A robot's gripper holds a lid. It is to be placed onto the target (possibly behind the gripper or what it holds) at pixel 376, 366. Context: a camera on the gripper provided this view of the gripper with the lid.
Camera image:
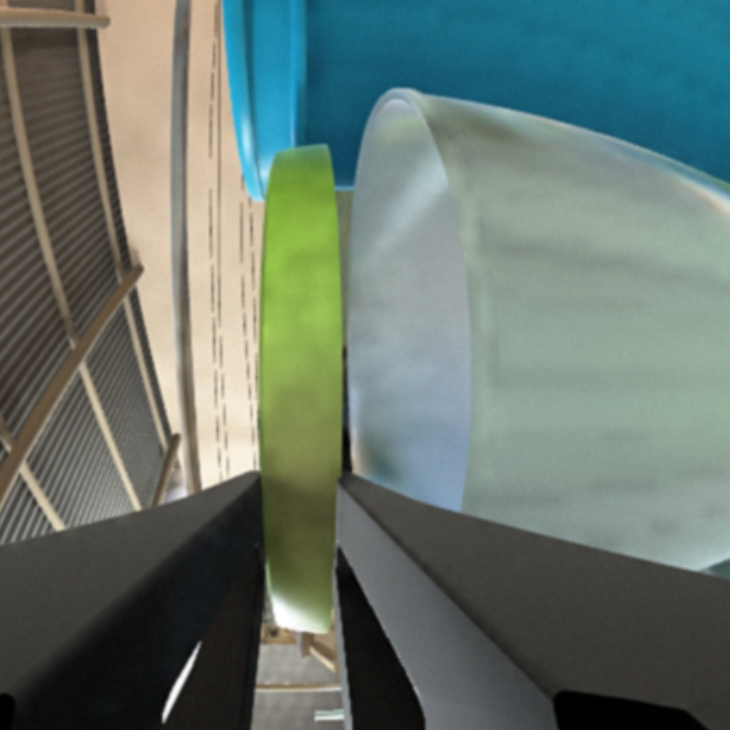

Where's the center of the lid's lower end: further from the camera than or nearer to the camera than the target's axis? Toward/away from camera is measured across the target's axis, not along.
further
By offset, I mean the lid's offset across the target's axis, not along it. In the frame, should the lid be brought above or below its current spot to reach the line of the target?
Above
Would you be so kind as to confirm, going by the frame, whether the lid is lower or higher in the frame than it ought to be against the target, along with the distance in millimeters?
Lower, 5.9 mm
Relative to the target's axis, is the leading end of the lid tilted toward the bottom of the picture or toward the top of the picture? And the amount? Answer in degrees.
down, 1 deg
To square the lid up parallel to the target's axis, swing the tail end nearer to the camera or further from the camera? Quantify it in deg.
nearer, 1 deg
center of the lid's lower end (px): (322, 388)
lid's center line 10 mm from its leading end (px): (288, 388)
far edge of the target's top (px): (347, 371)
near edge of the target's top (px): (476, 351)
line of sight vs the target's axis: 80 deg
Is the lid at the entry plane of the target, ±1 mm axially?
no
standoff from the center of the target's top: 13.1 mm
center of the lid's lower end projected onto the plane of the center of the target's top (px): (366, 387)
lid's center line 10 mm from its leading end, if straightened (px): (288, 389)
